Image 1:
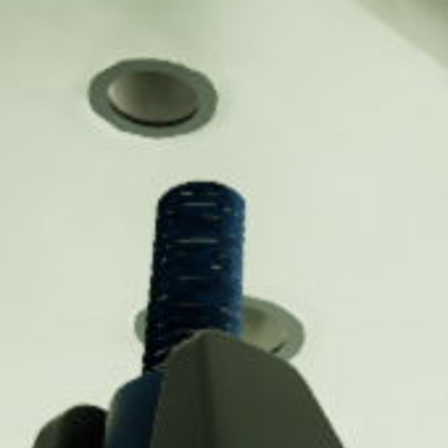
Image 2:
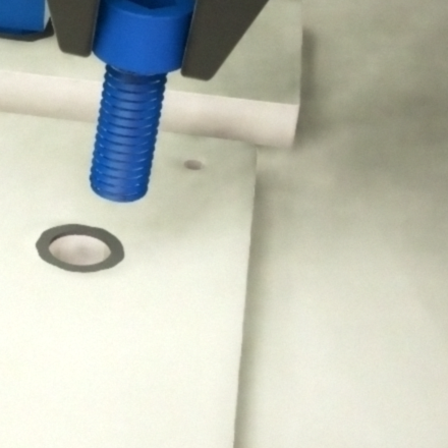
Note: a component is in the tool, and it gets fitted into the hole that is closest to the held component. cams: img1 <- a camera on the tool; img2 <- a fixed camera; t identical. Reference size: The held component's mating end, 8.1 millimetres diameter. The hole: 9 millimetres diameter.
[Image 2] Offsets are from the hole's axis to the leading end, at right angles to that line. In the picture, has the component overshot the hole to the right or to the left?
It has overshot to the right.
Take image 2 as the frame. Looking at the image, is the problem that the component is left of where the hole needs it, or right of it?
It's right of it.
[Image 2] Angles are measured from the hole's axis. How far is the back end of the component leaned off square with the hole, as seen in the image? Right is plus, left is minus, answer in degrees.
3°
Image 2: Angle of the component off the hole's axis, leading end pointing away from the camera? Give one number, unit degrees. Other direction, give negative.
0
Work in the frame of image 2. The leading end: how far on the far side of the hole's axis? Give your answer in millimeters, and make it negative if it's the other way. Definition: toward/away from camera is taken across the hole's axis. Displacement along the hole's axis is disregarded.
-4
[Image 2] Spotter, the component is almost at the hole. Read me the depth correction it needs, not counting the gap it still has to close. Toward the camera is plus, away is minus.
-4 mm
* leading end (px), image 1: [201, 204]
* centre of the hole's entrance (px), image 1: [153, 100]
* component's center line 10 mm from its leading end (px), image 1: [195, 298]
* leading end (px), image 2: [118, 186]
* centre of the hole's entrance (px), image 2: [79, 247]
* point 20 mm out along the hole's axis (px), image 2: [89, 126]
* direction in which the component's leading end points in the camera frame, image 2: [-0.09, 0.82, 0.56]
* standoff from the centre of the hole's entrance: 13 mm
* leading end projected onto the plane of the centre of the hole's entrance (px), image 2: [110, 264]
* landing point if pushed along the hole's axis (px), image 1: [211, 94]
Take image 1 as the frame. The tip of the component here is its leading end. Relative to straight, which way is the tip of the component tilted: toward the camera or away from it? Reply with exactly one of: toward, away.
away
